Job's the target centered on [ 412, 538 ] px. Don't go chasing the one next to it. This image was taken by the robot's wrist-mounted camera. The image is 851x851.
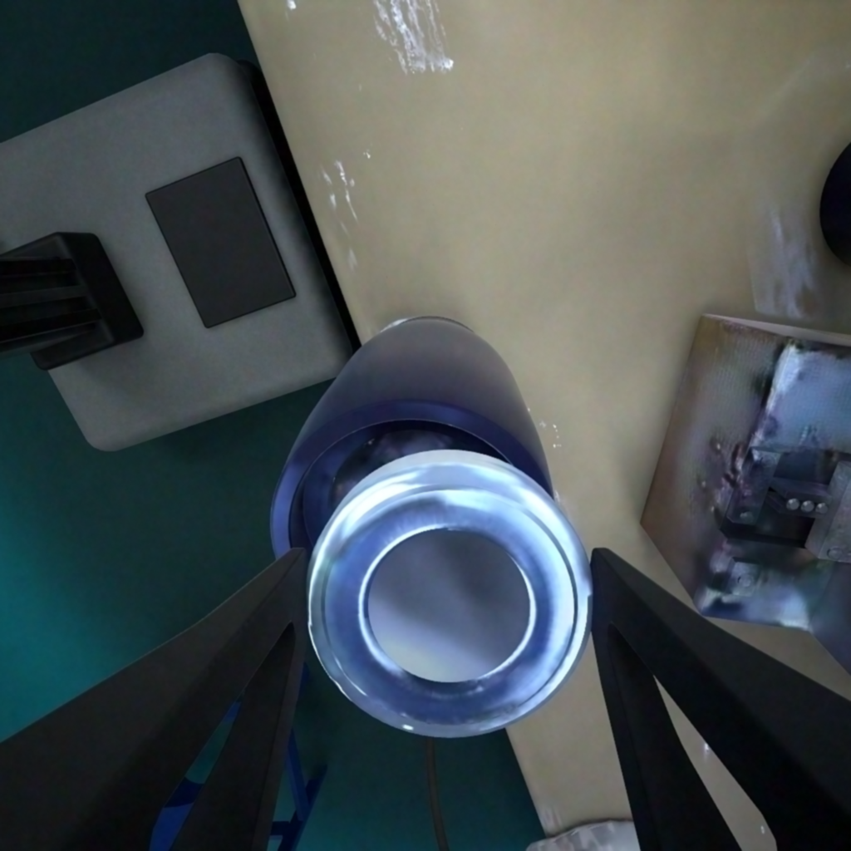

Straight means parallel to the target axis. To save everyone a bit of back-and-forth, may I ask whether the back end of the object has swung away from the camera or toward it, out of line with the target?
Toward

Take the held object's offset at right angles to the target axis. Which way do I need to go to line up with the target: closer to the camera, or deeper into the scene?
Closer to the camera.

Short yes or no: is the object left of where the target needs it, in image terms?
No

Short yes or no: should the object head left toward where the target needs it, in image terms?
Yes

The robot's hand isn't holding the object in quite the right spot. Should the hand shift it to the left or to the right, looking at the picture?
It should shift it to the left.
